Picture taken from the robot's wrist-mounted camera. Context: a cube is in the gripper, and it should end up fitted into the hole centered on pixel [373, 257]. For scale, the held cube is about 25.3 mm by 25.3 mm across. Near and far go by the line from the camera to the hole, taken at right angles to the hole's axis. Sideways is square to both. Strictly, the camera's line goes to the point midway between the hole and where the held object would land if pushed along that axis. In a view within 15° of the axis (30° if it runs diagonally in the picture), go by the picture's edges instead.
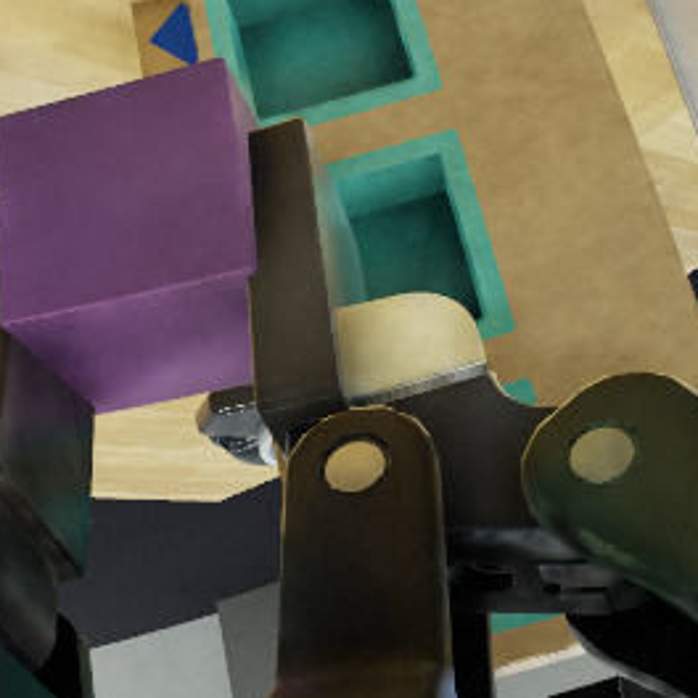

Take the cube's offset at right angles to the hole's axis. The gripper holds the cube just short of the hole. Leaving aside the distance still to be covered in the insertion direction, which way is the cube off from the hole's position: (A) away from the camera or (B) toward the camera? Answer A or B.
B
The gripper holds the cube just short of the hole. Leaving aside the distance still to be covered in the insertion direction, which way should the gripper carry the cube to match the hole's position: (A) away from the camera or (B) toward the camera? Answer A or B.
A
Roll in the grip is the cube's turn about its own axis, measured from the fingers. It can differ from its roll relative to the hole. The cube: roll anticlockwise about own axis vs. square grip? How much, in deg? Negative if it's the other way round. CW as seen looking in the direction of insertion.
-1
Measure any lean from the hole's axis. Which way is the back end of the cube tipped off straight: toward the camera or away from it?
The back end is tipped away from the camera.
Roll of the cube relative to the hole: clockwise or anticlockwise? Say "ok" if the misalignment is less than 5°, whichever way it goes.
ok
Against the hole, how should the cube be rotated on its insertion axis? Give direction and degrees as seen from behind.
Anticlockwise 2°
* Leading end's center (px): (193,294)
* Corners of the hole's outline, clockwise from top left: (266,199), (440,152), (488,316), (301,366)
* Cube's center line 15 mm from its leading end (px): (150,235)
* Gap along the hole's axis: 48.0 mm
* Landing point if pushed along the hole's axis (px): (269,398)
